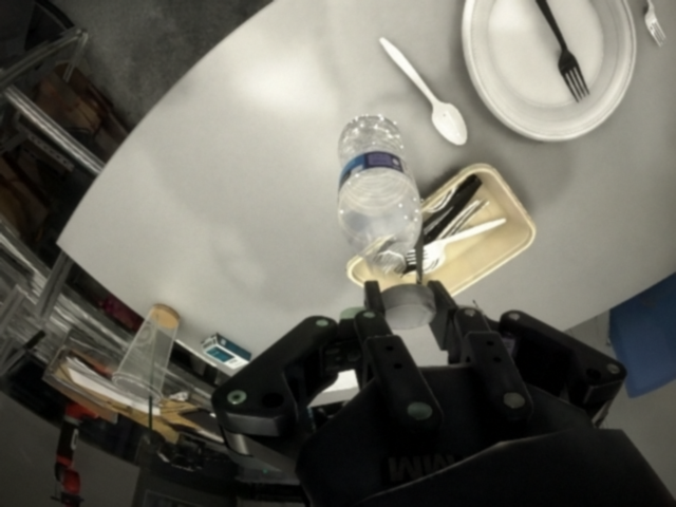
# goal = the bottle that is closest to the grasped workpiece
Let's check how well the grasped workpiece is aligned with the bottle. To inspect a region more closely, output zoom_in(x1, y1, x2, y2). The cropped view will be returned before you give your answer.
zoom_in(320, 170, 470, 320)
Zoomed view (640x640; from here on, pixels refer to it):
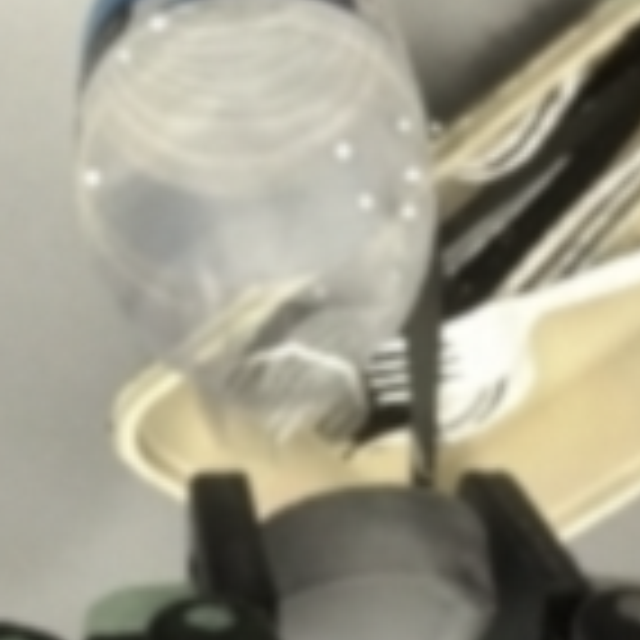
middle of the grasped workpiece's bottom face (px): (361, 544)
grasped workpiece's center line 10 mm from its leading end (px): (370, 619)
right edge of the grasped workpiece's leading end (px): (483, 529)
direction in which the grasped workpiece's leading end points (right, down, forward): [0.01, -0.80, 0.60]
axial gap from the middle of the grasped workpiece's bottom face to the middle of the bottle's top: 32.6 mm
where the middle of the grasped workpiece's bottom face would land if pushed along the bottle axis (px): (333, 360)
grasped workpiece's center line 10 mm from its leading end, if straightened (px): (370, 610)
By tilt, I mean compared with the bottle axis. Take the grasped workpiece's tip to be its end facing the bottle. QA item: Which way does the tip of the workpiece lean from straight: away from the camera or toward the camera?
The tip leans 11° toward the camera.
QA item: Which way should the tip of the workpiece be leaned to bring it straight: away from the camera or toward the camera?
The tip should be leaned 11° away from the camera.
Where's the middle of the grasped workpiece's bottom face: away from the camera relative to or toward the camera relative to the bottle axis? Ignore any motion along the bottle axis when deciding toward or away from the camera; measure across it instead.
toward
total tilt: 11°
